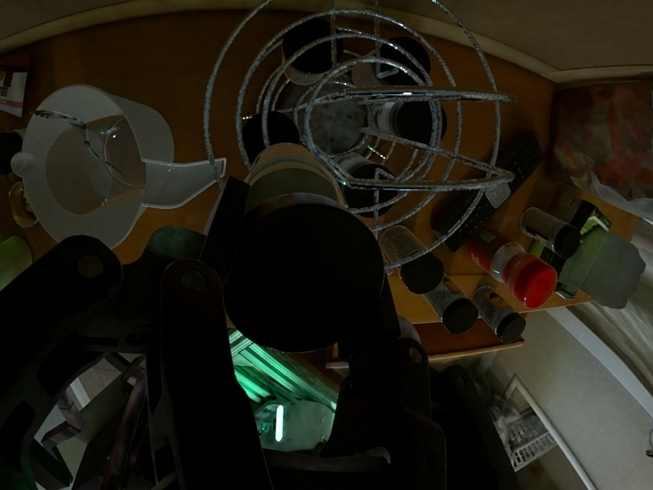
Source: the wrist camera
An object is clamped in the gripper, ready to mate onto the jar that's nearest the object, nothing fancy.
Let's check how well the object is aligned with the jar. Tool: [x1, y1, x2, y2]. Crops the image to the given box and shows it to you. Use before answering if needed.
[180, 120, 450, 390]
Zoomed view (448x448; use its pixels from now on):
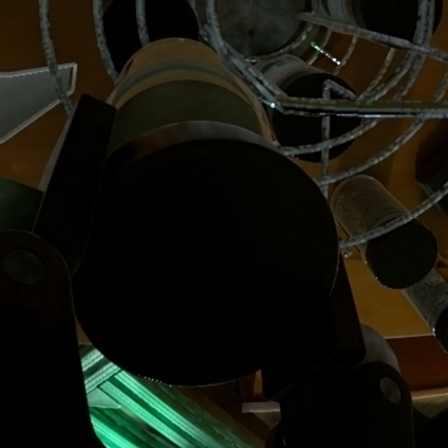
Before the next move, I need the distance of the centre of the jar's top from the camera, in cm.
12.5 cm
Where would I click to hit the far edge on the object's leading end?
[210, 344]
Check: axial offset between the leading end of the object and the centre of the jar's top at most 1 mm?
no
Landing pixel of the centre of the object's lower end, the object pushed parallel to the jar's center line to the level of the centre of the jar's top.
[186, 175]
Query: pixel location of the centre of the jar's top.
[183, 153]
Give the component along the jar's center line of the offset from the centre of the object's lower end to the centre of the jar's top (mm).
36.5 mm
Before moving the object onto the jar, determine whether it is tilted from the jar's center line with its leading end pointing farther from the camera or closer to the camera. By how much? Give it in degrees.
farther, 0.8°
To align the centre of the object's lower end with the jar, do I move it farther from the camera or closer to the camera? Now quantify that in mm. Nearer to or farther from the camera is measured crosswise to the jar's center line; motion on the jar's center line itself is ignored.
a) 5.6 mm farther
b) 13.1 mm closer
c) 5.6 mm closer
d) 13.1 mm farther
c
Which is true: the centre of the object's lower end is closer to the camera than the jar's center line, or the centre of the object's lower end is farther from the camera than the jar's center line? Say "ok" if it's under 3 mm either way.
farther
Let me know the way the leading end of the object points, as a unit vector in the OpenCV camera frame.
[-0.27, -0.36, 0.89]
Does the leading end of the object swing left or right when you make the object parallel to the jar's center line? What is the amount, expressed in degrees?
right, 7.2°
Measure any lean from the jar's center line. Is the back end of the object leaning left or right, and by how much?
Right, 7.2°
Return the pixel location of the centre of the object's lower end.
[195, 245]
